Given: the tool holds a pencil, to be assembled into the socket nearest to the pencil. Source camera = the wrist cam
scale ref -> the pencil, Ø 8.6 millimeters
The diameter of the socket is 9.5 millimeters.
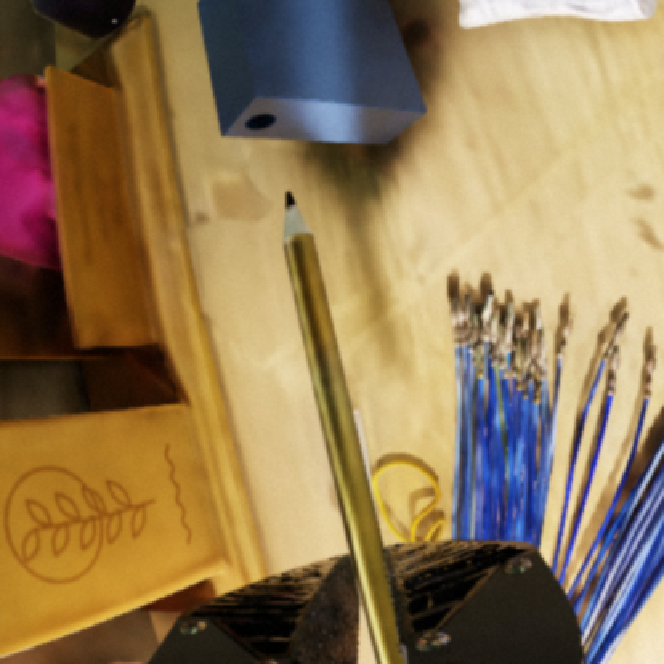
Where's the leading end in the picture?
(287, 191)
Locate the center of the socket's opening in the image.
(260, 122)
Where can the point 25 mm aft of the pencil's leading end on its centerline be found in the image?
(305, 276)
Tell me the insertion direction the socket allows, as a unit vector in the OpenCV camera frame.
[-0.24, -0.93, 0.29]
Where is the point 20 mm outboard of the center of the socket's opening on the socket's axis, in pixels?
(274, 182)
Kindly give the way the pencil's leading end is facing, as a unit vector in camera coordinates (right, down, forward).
[-0.21, -0.91, 0.36]
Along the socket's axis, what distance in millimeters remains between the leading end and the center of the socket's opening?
26 mm
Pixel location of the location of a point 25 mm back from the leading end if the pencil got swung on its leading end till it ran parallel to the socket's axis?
(308, 277)
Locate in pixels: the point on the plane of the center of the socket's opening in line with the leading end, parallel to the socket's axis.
(269, 110)
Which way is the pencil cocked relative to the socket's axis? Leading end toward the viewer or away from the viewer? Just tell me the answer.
away
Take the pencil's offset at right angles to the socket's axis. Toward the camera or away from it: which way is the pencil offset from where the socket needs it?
Toward
